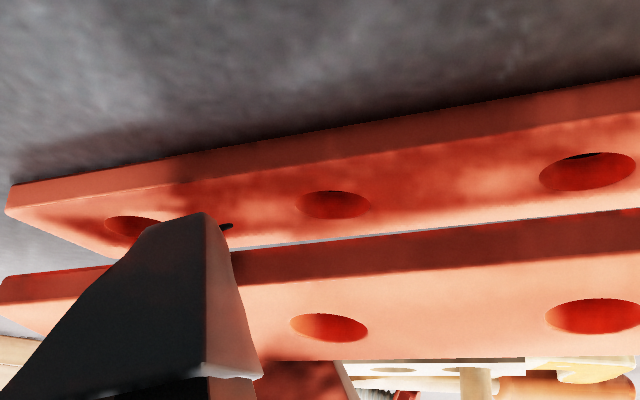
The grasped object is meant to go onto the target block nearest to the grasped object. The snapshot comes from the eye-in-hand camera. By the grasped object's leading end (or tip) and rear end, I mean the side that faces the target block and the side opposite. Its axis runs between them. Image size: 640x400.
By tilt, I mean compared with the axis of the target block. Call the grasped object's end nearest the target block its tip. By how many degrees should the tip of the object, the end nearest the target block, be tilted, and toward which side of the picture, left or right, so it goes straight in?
4° to the left
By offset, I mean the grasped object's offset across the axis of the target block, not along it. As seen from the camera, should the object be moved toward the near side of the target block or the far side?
near
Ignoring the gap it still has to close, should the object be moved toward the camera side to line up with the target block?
Yes
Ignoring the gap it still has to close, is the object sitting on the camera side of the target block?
No
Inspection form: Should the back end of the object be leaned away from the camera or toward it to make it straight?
The back end should be leaned 10° away from the camera.
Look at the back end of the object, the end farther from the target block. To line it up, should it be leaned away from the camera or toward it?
Away
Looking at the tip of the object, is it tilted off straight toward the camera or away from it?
Away
